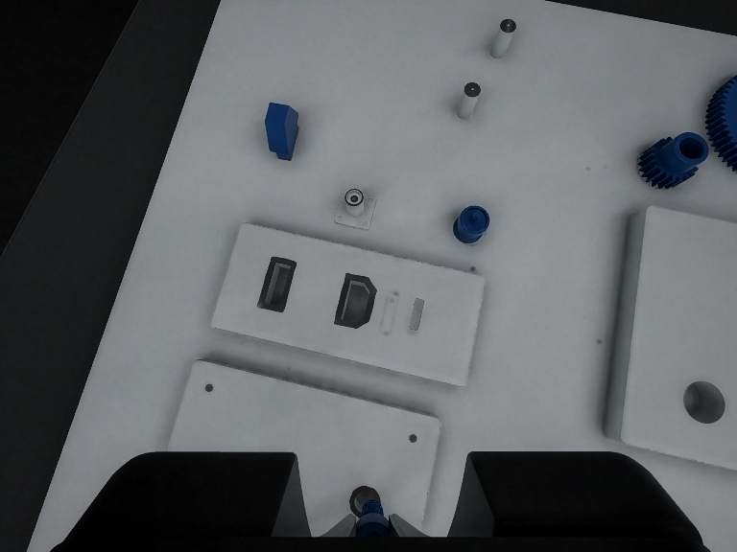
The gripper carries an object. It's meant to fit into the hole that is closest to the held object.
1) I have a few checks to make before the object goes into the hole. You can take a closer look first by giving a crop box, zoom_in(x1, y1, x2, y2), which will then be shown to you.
zoom_in(340, 452, 440, 552)
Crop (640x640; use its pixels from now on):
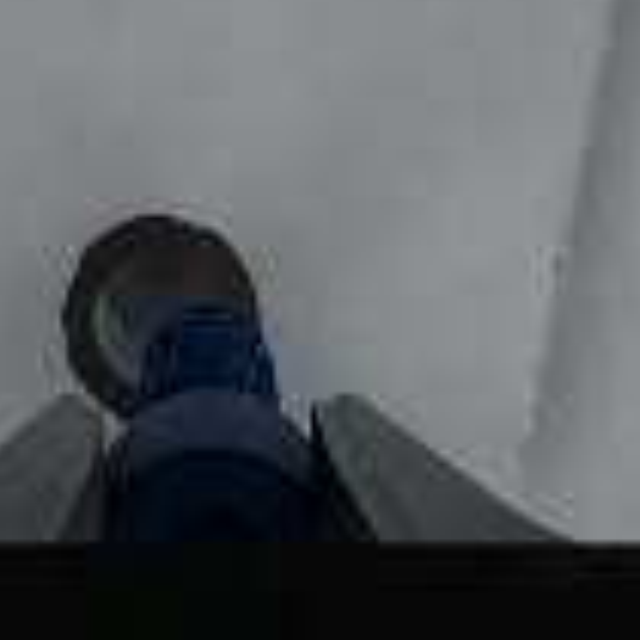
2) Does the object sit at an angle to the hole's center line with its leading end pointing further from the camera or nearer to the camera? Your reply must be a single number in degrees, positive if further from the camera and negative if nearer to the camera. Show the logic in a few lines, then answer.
If it were straight, the object would be seen about 18° from end-on
It's seen about 19° from end-on
Its rear end leans 19 - 18 = 1° further from the camera, so its leading end points nearer to the camera
Answer: -1
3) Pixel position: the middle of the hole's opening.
(161, 322)
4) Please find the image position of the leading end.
(207, 374)
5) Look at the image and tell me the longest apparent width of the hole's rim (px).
149 px
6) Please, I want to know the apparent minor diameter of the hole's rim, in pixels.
136 px
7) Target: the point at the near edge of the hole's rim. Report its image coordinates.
(164, 247)
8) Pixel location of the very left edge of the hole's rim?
(93, 319)
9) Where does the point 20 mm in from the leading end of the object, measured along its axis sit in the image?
(211, 513)
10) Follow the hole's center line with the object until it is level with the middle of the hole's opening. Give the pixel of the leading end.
(207, 319)
